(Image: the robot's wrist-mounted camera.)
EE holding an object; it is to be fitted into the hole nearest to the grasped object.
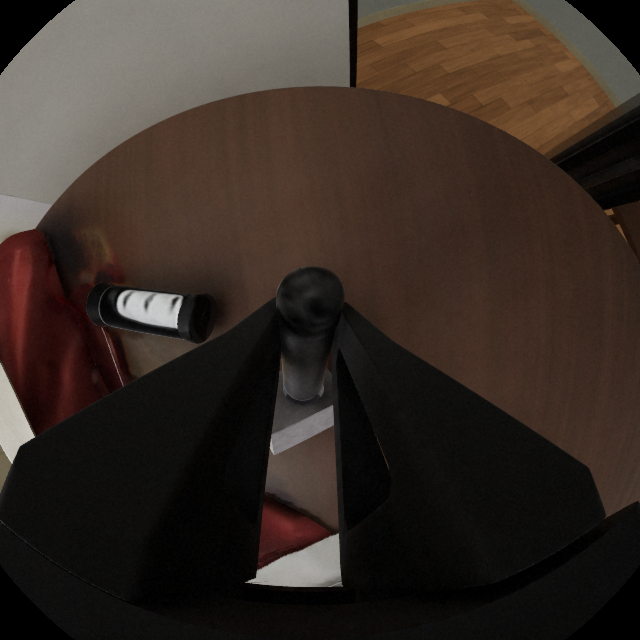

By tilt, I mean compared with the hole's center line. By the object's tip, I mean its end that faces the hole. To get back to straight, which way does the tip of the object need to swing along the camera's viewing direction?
Toward the camera
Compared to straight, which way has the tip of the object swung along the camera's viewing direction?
Away from the camera
